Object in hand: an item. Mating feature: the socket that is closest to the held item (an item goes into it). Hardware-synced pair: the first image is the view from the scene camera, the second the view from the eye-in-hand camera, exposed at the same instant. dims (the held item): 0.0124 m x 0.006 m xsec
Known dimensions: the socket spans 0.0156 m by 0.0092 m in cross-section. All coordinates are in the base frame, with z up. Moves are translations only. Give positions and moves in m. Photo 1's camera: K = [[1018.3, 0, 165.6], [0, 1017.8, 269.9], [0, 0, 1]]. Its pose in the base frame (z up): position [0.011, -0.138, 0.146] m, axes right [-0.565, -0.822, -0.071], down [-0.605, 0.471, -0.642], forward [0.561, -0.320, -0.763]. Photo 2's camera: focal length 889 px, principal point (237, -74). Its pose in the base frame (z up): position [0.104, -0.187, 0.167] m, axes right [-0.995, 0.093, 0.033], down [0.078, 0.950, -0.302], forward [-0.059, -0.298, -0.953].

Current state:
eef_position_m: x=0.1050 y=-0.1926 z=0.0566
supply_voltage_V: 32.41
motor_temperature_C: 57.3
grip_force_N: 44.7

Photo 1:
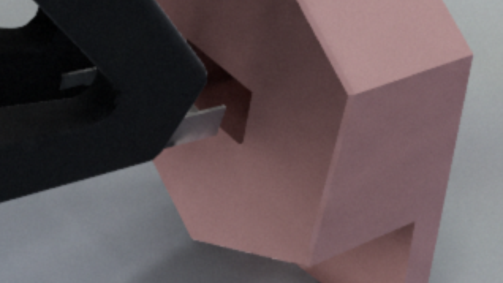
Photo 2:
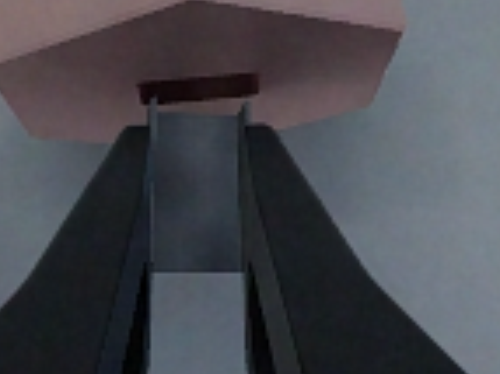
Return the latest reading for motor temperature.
57.3 C
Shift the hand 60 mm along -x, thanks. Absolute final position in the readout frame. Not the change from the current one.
x=0.0450 y=-0.1926 z=0.0566
